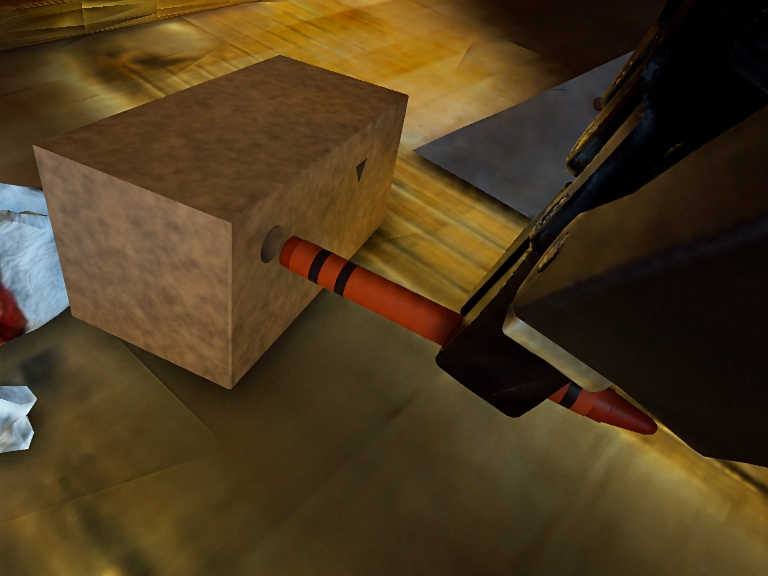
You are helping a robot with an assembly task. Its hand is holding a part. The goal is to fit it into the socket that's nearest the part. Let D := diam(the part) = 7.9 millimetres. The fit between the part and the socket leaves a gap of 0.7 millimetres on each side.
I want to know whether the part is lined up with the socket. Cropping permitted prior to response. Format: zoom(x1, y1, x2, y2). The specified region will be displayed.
zoom(210, 150, 380, 320)
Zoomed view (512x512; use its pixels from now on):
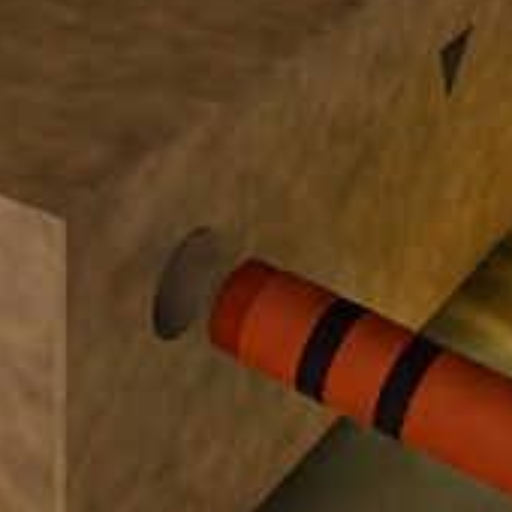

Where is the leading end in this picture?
[232, 301]

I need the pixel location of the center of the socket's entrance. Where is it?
[186, 283]

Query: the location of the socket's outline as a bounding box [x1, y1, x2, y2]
[152, 225, 219, 341]

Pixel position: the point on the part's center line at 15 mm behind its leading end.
[406, 386]

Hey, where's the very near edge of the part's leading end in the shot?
[215, 294]

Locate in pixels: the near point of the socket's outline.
[161, 273]

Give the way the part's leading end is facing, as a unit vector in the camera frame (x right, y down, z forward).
[-0.89, -0.43, 0.18]

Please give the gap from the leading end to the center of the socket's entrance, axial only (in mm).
4.1

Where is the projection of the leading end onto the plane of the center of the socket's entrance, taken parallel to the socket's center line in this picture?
[185, 282]

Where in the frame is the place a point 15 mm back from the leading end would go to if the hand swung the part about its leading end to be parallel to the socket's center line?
[410, 372]

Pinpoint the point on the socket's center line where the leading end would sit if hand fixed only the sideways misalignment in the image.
[233, 302]

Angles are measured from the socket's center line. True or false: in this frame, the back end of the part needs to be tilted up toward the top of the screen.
True

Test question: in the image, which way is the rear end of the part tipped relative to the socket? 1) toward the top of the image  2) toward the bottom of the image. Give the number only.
2

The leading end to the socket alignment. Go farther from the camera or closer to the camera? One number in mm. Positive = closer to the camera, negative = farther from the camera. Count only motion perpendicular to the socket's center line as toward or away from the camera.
-0.3

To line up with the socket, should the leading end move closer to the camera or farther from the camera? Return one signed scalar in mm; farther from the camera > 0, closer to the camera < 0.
0.3

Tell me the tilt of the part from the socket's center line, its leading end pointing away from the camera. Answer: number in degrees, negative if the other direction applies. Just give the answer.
-2
